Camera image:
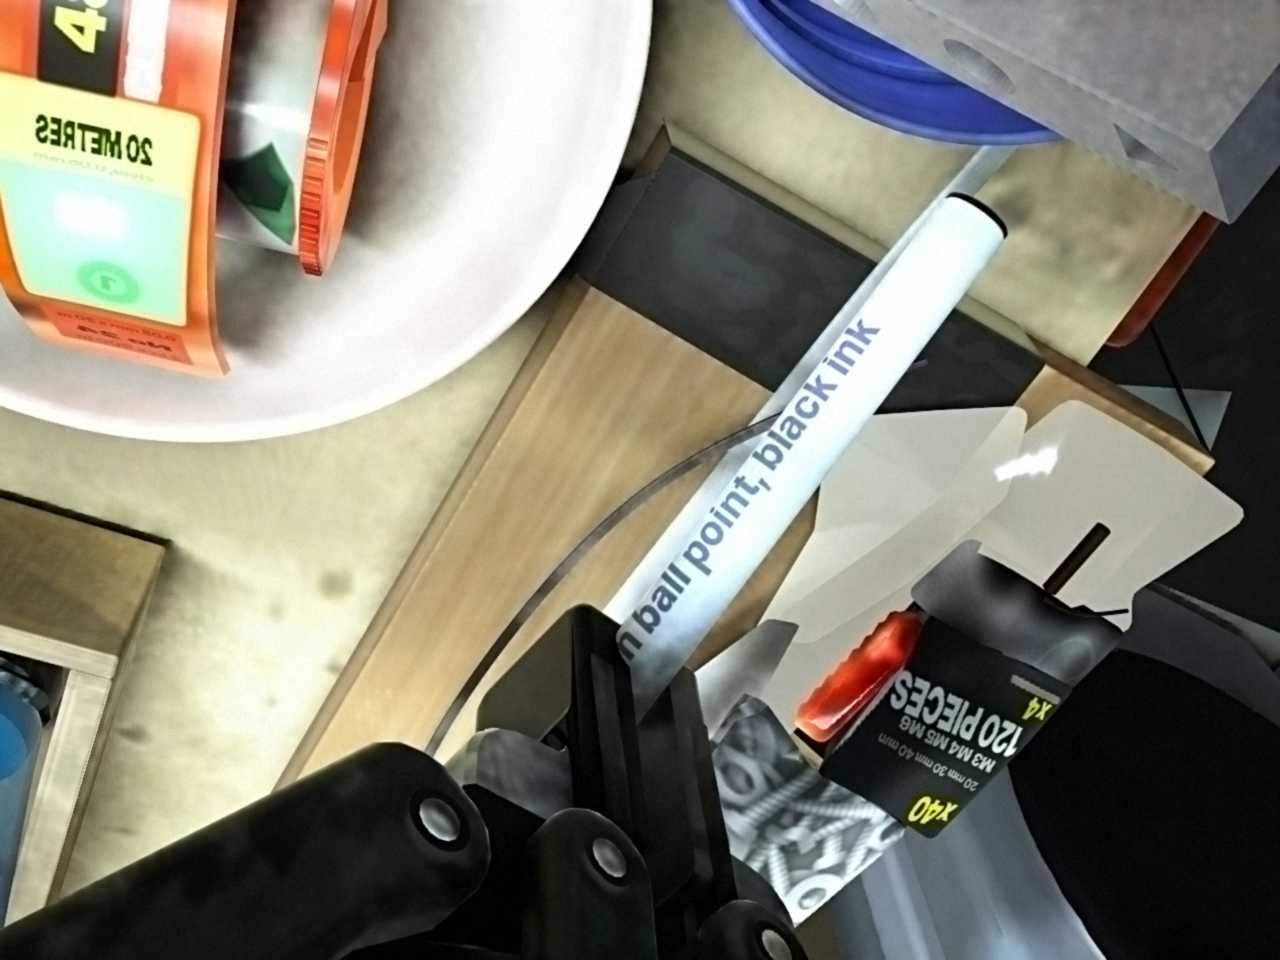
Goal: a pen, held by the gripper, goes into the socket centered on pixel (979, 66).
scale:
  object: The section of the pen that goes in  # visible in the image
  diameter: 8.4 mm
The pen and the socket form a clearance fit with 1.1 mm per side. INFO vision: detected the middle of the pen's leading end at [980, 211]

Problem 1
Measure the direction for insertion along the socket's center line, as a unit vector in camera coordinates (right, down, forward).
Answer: [0.59, -0.79, -0.16]
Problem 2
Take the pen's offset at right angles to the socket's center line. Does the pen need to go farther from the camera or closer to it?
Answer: Farther from the camera, by 10 mm.
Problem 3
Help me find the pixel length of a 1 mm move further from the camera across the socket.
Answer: 2.2
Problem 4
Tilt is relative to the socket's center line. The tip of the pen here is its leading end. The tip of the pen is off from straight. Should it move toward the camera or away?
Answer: toward
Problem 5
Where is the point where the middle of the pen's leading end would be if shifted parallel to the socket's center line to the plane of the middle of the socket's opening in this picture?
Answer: [1065, 98]
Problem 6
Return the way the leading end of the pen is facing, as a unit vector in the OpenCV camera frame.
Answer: [0.60, -0.80, -0.05]
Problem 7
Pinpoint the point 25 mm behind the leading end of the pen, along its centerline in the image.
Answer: [847, 387]
